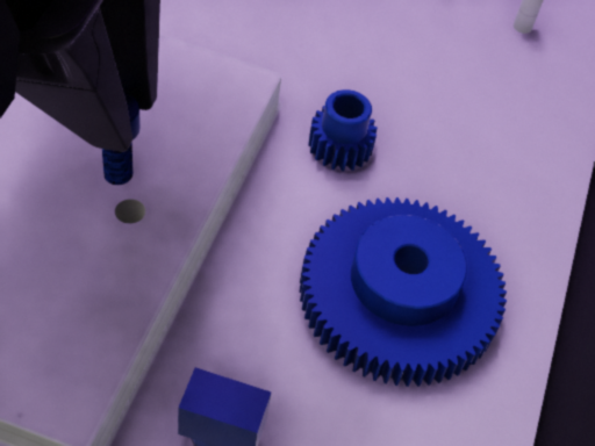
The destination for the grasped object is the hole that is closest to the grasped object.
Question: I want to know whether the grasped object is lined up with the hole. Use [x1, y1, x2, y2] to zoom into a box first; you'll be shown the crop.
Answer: [70, 120, 190, 240]
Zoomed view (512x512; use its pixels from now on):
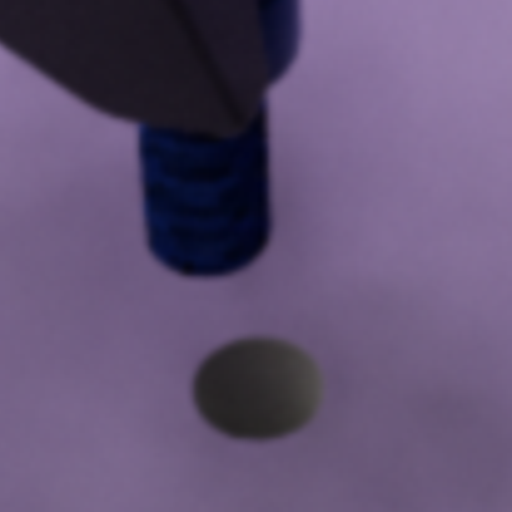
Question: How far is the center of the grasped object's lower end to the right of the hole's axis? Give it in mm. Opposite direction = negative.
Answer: -2.8
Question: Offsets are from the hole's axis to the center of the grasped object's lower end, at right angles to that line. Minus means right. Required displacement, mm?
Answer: -2.8 mm
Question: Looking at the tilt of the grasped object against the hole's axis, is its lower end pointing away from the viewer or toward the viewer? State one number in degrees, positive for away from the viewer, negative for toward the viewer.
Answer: 0
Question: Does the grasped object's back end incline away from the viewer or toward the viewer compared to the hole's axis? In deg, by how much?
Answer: 0°
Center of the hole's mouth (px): [258, 387]
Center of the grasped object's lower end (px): [209, 233]
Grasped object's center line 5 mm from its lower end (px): [206, 187]
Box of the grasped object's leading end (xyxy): [146, 187, 271, 281]
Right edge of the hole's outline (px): [323, 384]
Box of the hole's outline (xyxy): [193, 337, 322, 438]
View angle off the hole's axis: 37°
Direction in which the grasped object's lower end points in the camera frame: [-0.11, 0.59, 0.80]
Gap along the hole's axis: 17.4 mm
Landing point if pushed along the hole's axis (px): [218, 387]
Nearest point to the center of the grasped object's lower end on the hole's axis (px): [250, 233]
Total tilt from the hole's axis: 1°
